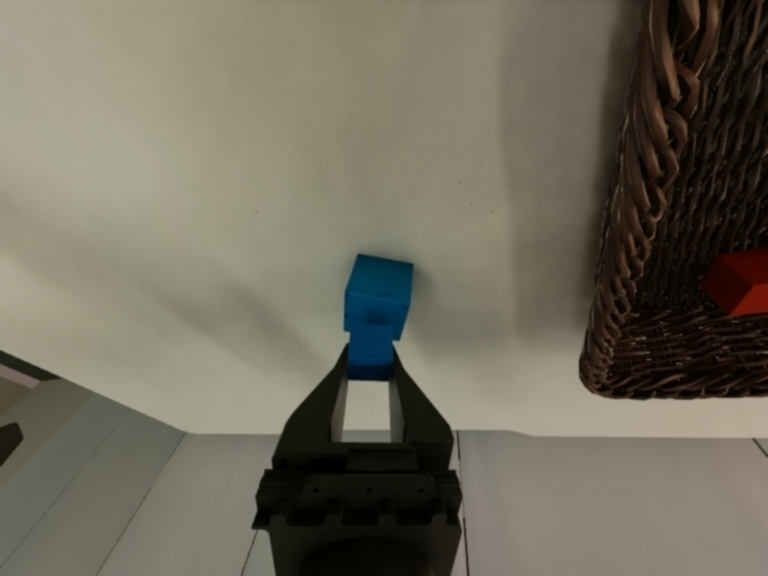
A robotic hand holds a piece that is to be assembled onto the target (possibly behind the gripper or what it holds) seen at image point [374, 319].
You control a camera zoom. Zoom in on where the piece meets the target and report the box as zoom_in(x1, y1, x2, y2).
zoom_in(300, 290, 430, 420)
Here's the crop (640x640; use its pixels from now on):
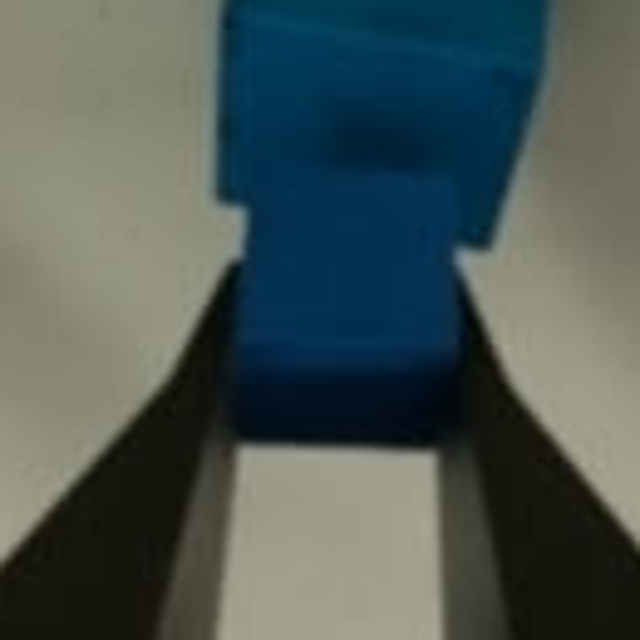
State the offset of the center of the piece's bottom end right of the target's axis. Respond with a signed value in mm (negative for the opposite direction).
-0.3
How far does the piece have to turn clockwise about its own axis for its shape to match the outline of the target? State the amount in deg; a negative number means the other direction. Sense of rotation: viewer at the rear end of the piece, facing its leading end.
+2
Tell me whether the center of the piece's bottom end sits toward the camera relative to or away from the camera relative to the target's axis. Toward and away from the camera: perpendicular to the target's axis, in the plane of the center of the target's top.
toward
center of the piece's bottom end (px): (346,226)
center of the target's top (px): (365,143)
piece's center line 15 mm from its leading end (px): (343,313)
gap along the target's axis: 18.1 mm
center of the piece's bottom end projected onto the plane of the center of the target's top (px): (365,135)
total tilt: 8 degrees
